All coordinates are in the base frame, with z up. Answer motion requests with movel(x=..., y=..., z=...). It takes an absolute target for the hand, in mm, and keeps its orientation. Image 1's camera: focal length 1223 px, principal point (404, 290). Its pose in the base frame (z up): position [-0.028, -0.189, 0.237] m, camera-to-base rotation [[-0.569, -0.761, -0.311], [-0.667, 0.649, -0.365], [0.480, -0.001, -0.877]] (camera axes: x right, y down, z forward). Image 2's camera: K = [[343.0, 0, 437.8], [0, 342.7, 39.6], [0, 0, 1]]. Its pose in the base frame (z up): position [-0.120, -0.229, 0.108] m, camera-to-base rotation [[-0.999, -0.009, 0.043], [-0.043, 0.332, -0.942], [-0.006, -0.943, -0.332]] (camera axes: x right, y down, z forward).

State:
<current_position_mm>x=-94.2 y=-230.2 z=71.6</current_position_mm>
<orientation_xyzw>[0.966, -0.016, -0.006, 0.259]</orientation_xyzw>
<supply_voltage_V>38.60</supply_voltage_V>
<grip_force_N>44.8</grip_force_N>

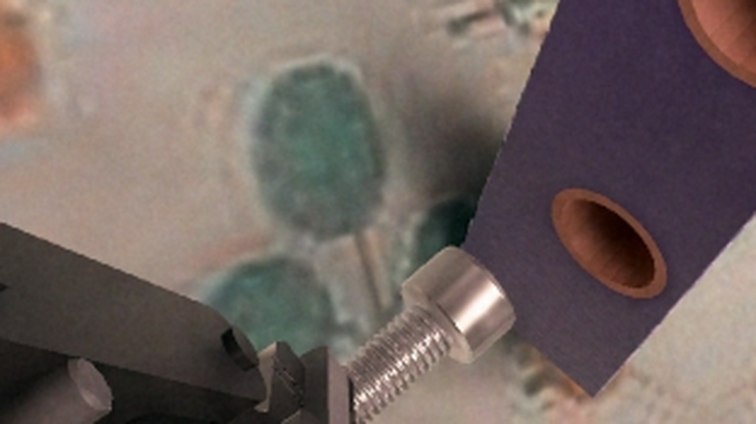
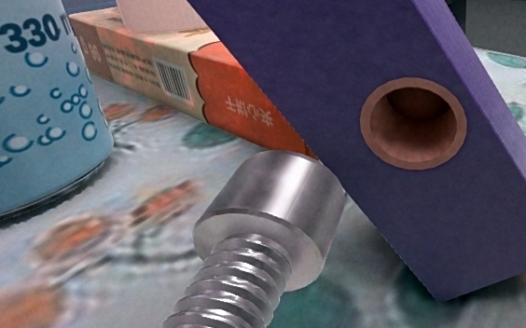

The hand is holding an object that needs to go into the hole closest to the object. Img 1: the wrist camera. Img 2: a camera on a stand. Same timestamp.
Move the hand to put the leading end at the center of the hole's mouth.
movel(x=-109.1, y=-259.0, z=63.9)

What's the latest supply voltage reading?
38.60 V
